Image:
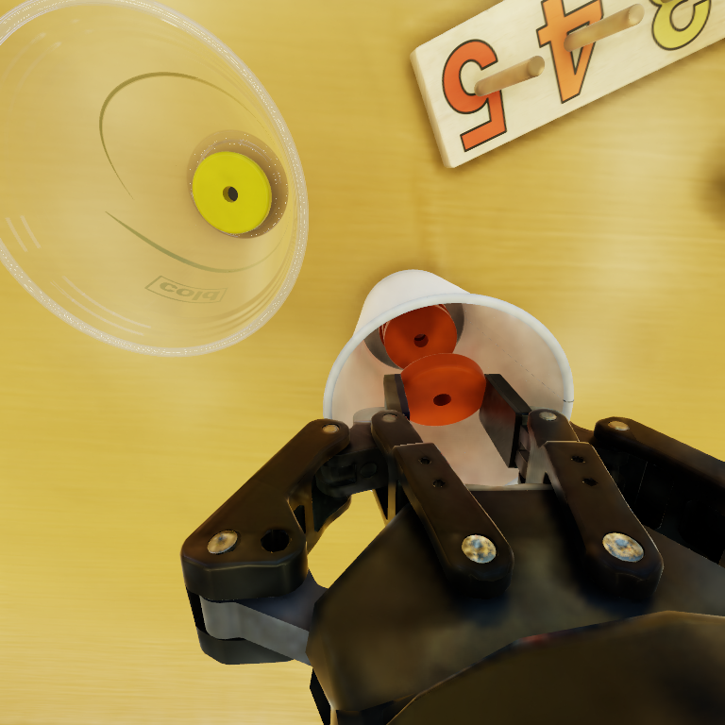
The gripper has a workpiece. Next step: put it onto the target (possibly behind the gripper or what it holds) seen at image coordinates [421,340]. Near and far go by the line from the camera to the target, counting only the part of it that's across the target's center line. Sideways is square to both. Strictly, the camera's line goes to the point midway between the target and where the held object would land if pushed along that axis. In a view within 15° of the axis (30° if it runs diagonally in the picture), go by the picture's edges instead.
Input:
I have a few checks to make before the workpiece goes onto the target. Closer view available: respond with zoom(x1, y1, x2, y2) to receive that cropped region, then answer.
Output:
zoom(340, 270, 530, 460)
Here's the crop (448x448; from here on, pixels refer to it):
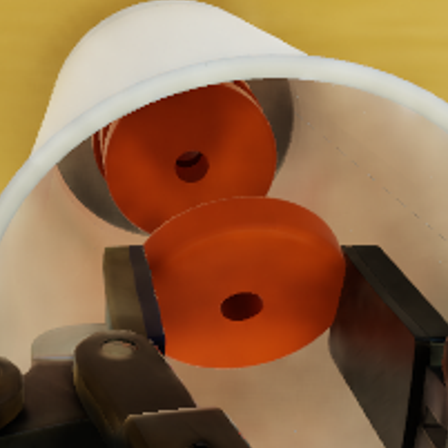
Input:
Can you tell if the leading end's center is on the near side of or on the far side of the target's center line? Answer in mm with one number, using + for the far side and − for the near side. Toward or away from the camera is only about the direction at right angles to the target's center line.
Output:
3.7
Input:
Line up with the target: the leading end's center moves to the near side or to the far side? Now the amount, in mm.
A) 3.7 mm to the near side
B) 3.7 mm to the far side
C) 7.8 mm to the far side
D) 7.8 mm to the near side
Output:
A
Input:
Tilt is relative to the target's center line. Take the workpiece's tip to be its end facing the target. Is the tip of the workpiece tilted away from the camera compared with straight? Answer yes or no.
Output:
no
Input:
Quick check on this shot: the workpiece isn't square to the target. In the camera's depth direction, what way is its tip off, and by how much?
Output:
Toward the camera, 18.6°
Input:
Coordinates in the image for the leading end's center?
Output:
[232, 268]
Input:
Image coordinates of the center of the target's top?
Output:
[192, 167]
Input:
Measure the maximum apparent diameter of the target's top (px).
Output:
174 px
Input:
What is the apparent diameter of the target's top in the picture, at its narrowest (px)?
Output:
156 px
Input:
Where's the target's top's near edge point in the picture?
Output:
[161, 91]
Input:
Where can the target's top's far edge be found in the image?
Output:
[220, 237]
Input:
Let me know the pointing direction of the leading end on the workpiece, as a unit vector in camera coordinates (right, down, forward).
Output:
[-0.04, -0.70, 0.72]
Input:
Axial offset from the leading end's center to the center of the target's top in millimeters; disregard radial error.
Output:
41.4 mm
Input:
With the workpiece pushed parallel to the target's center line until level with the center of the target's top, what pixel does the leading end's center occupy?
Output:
[197, 181]
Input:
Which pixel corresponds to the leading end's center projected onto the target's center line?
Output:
[226, 251]
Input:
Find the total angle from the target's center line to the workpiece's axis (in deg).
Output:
19.6°
